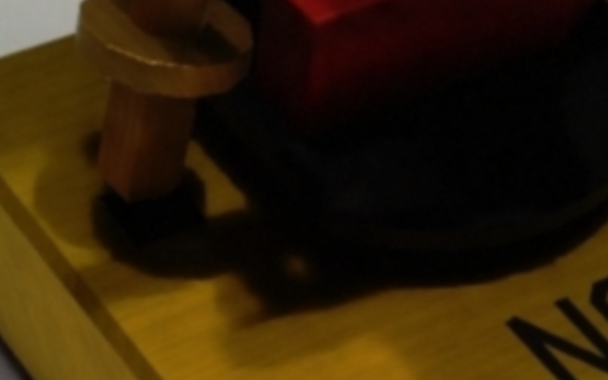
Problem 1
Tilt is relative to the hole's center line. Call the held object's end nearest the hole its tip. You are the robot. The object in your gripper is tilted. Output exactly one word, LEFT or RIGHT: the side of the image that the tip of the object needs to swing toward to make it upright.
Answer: RIGHT
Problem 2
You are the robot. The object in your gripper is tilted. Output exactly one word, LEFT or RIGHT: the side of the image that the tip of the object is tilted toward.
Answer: LEFT
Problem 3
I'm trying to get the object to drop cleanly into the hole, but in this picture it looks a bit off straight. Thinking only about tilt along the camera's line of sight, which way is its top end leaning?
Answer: Away from the camera
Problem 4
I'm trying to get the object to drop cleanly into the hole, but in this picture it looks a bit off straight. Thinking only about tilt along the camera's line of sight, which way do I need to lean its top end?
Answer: Toward the camera
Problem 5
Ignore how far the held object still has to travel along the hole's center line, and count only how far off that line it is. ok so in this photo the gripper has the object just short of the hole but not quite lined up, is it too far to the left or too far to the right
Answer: too far to the left
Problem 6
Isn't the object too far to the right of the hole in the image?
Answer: No
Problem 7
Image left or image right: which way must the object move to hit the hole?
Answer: Image right
